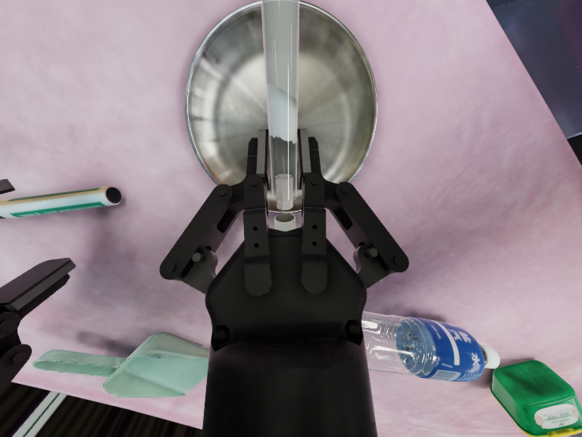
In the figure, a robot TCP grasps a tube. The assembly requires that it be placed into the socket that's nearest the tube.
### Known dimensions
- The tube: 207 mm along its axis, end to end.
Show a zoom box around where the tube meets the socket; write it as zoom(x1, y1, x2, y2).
zoom(240, 140, 340, 240)
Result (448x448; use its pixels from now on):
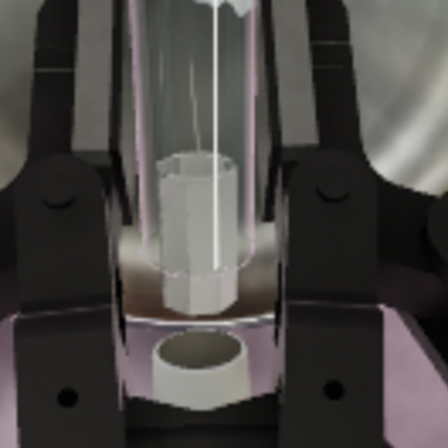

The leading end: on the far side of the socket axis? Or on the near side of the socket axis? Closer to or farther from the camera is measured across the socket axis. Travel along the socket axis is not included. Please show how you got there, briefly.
Leading end at (199, 296), socket at (199, 349)
Gap along the axis ≈ 7.7 mm
Pushed straight in, it lands at (200, 332)
Its miss has a component of 15.9 px to the far side
Scale that way ≈ 2.35 px/mm
Offset = 15.9 / 2.35 = 6.8 mm
=> Far side

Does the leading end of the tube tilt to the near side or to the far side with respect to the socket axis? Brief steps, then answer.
If it were straight, the tube would be seen about 66° from end-on
It's seen about 61° from end-on
Its tail end leans 66 - 61 = 5° to the near side, so its leading end points to the far side
=> Far side

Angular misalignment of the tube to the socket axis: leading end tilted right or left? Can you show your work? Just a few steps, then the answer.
Leading end at (199, 296)
50 mm back along its center line: (193, 24)
If it were straight, that would be at (184, 19)
The difference has a component of 8.5 px right
At about 6.11 px/mm, that's 8.5 / 6.11 = 1.4 mm
Its tail end leans asin(1.4 / 50) = 2° that way, so its leading end points left
=> Left
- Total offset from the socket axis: 6.8 mm
